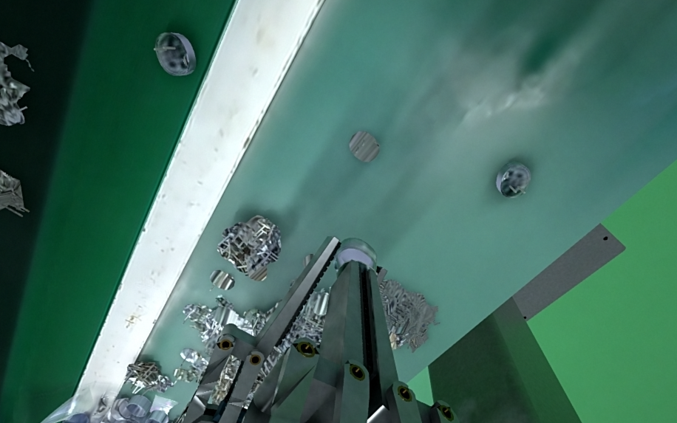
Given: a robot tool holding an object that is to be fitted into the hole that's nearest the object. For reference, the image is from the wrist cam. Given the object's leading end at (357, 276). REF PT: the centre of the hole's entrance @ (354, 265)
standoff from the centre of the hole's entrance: 1.26 cm
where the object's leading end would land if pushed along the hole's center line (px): (358, 265)
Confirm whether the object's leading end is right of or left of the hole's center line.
right
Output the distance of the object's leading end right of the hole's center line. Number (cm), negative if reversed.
0.21
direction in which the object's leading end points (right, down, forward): [-0.02, -0.50, 0.87]
